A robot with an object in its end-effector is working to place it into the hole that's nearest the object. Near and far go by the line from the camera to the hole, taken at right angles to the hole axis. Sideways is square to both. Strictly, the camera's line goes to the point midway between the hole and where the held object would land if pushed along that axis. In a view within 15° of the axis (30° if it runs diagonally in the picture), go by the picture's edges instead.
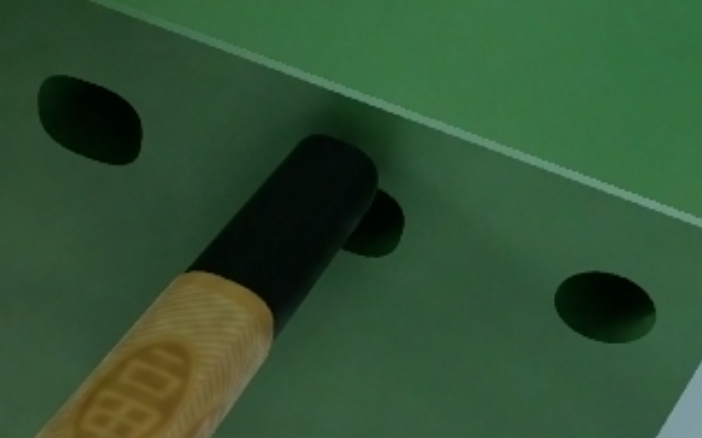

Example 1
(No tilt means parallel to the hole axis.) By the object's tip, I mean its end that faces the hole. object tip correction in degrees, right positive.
-6
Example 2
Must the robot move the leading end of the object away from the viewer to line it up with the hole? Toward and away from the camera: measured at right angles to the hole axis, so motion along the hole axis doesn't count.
Yes
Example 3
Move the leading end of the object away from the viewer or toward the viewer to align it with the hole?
Away
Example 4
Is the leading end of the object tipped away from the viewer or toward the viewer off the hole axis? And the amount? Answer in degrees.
Away, 7°
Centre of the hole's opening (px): [351, 216]
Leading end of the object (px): [338, 170]
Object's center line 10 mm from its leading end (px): [275, 249]
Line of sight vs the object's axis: 41°
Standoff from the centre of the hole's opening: 1.7 mm
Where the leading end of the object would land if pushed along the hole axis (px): [346, 156]
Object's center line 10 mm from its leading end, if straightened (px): [283, 267]
